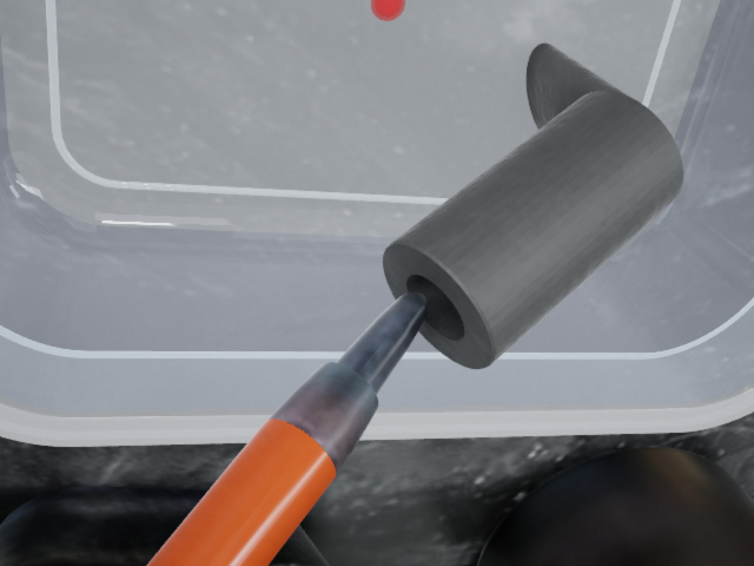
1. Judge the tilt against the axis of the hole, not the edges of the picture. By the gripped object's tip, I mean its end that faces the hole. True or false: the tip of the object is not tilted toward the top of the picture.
False

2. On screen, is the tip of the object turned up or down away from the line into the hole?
up

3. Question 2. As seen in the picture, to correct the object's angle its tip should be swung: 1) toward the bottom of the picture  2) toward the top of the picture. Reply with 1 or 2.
1

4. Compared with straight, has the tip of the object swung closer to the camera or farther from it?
farther

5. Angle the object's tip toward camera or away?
toward

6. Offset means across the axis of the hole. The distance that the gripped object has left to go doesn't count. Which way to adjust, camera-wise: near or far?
Far.

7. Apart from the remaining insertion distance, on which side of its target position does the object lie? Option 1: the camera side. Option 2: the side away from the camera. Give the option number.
1

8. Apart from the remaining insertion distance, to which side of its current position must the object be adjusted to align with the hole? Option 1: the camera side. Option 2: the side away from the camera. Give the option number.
2

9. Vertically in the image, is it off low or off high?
High

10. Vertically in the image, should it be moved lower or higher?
Lower

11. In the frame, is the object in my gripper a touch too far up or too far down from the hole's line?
up
